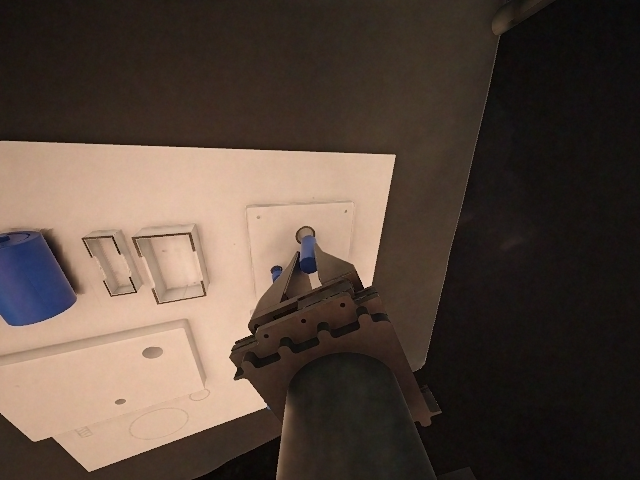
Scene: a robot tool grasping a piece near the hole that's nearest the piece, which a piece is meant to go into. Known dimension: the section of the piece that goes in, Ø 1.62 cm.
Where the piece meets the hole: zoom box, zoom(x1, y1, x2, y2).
zoom(280, 200, 380, 300)
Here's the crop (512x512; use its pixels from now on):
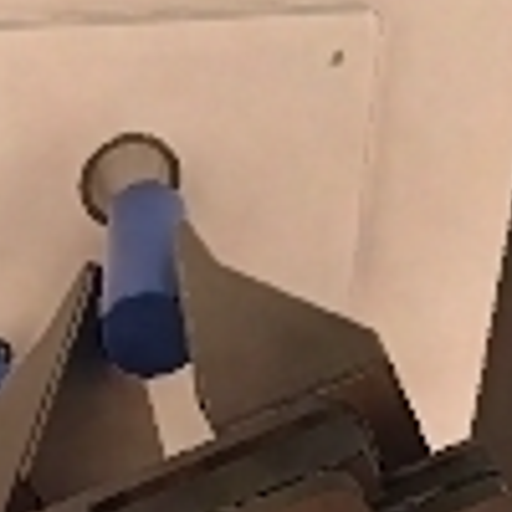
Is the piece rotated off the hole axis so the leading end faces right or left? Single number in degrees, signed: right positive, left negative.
16
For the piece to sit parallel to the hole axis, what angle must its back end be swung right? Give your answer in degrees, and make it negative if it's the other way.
16
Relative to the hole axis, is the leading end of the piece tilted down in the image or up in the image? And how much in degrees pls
Down, 4°
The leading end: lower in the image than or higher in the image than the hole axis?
Lower
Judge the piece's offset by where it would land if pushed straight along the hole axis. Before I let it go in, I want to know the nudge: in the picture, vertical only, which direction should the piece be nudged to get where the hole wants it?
Up
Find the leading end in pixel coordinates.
(148, 216)
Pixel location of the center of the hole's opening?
(130, 182)
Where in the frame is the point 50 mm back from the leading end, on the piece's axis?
(151, 336)
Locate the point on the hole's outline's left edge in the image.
(89, 188)
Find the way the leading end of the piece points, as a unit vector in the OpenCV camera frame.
[-0.06, -0.37, 0.93]
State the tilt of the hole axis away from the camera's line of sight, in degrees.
29°
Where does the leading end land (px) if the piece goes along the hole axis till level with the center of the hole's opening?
(140, 204)
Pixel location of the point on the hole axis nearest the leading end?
(138, 194)
